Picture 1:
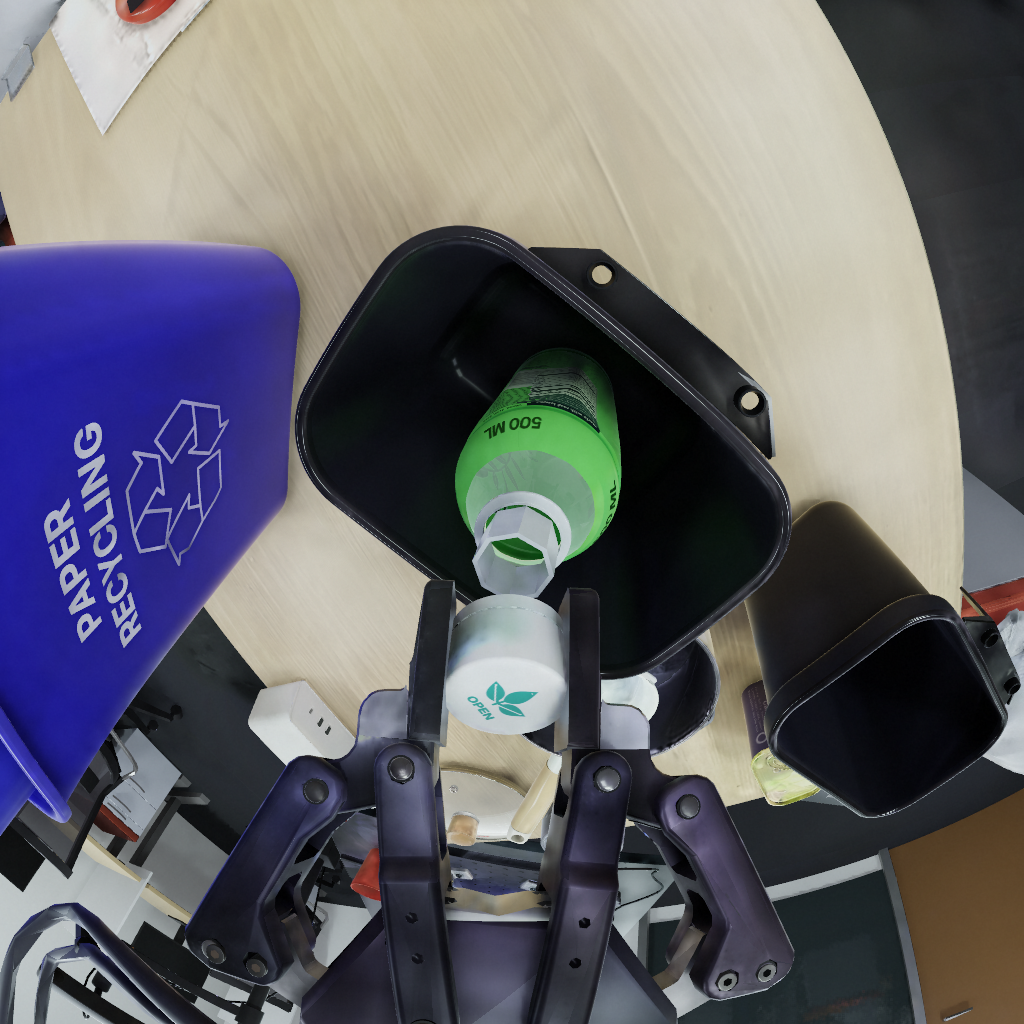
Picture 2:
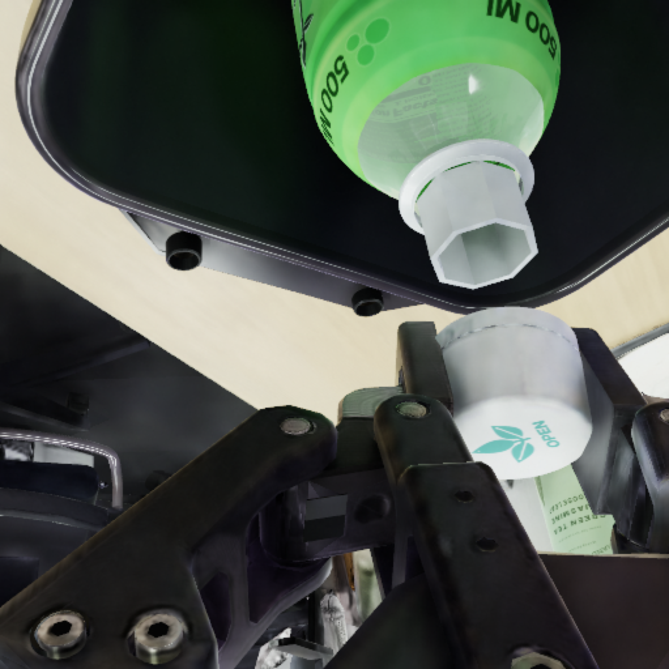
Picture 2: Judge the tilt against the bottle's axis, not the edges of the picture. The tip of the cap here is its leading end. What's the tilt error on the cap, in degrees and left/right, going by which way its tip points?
7° right
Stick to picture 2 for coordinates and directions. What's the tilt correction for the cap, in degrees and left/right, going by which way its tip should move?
7° left
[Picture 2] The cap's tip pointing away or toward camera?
away
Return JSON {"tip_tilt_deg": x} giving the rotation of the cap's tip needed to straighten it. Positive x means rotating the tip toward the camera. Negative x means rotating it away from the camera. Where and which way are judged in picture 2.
{"tip_tilt_deg": 7}
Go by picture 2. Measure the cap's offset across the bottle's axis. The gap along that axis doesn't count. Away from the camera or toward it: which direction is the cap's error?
Toward the camera.
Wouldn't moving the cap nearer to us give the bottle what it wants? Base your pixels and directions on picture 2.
No
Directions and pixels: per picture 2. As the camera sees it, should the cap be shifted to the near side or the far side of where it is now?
the far side
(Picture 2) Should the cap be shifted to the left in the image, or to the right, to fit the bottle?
It should be shifted to the right.
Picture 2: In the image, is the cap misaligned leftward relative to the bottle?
Yes
